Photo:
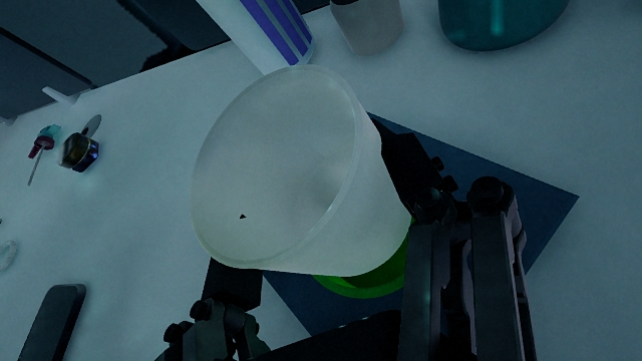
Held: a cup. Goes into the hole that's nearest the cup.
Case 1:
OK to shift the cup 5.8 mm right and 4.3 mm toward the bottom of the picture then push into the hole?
Not yet. Tilt the cup's rear end 2° right and 2° toward the top of the picture, pivoting on its leading end. Then make that move, and slide it straight in.
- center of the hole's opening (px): (359, 215)
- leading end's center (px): (348, 209)
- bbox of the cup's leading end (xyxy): [297, 152, 412, 275]
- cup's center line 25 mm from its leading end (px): (328, 196)
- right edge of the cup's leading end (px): (412, 197)
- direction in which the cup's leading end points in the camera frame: [0.51, 0.35, 0.79]
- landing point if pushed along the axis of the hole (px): (350, 210)
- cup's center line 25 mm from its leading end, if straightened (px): (330, 194)
